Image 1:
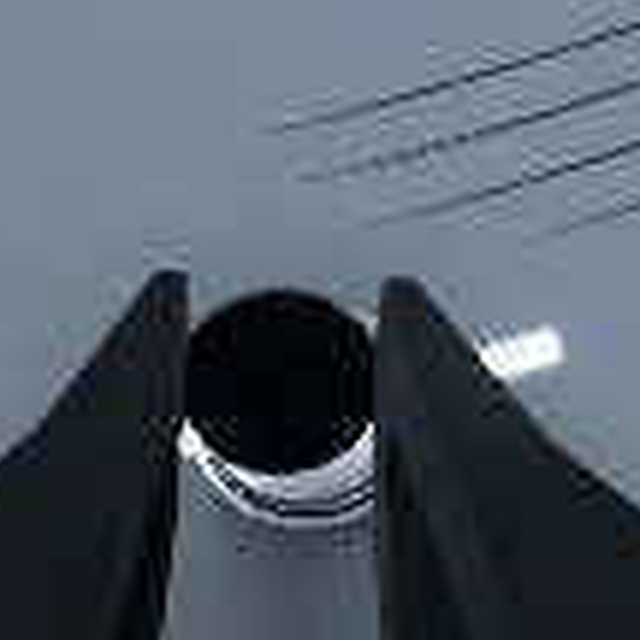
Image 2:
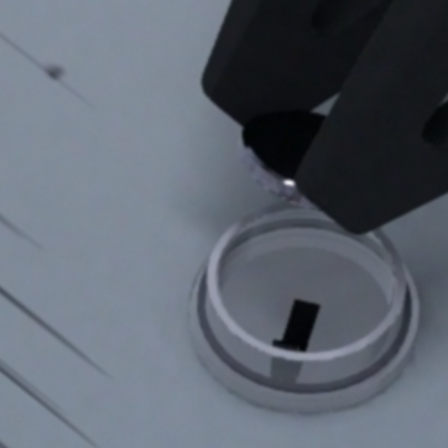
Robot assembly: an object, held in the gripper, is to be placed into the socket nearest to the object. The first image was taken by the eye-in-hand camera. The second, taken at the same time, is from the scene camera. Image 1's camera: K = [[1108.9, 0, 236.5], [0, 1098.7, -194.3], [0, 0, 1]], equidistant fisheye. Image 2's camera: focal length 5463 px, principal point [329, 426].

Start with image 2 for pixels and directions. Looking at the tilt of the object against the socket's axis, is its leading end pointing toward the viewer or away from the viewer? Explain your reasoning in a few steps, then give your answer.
If it were straight, the object would be seen about 38° from end-on
It's seen about 61° from end-on
Its tail end leans 61 - 38 = 23° away from the viewer, so its leading end points toward the viewer
Final answer: Toward
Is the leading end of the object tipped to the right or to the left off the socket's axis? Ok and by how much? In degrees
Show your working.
Leading end at [312, 173]
10 mm back along its center line: [335, 106]
If it were straight, that would be at [316, 123]
The difference has a component of 17.9 px to the right
At about 8.12 px/mm, that's 17.9 / 8.12 = 2.2 mm
Its tail end leans asin(2.2 / 10) = 13° that way, so its leading end points to the left
Final answer: 13° left
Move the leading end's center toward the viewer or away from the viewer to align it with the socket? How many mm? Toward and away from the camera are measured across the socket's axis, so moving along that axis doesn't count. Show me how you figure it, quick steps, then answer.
Leading end at [312, 173], socket at [306, 279]
Gap along the axis ≈ 21.8 mm
Pushed straight in, it lands at [304, 278]
Its miss has a component of 0.9 px away from the viewer
Scale that way ≈ 6.26 px/mm
Offset = 0.9 / 6.26 = 0.1 mm
Final answer: 0.1 mm toward
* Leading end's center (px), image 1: [279, 377]
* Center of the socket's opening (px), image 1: [303, 407]
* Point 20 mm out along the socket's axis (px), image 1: [279, 381]
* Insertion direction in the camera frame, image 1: [0.17, 0.63, 0.76]
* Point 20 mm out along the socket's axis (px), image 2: [313, 183]
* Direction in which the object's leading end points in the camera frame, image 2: [-0.28, 0.80, 0.52]
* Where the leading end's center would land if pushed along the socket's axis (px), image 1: [305, 406]
